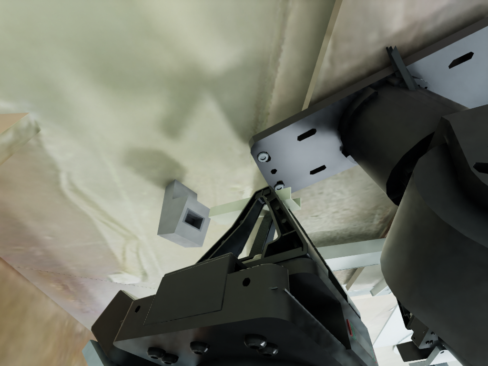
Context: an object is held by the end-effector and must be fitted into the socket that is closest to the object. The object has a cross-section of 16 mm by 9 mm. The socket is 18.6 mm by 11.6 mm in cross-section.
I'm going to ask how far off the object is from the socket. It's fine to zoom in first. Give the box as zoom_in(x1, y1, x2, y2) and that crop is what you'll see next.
zoom_in(170, 160, 270, 260)
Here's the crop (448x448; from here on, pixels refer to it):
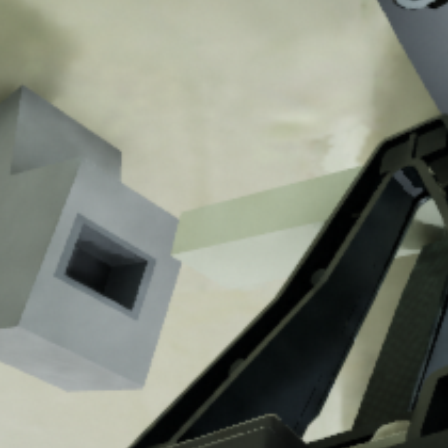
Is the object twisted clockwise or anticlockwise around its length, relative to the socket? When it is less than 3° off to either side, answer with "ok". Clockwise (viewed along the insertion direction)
ok
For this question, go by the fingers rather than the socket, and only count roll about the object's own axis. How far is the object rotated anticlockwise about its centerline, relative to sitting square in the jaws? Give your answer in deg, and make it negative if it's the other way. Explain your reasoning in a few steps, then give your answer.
Across its leading end, its midline runs from (199, 272) to (209, 230)
Square in the fingers, that would run from (196, 269) to (212, 233)
So it's rolled about 13° anticlockwise
So: 13
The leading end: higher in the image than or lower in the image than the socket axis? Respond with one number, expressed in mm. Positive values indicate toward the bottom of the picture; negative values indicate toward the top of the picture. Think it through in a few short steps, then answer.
Leading end at (204, 251), socket at (107, 267)
Gap along the axis ≈ 29.5 mm
Pushed straight in, it lands at (108, 266)
Its miss has a component of 1.4 px toward the top of the picture
Scale that way ≈ 4.78 px/mm
Offset = 1.4 / 4.78 = 0.3 mm
So: -0.3
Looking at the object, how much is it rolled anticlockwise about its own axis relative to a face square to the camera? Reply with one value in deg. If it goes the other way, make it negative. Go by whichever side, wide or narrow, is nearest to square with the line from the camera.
-33
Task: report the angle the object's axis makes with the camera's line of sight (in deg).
47°
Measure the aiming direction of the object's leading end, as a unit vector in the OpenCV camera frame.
[-0.79, 0.25, 0.56]
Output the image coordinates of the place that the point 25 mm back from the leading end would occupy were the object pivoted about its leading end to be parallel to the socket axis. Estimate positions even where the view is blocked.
(301, 236)
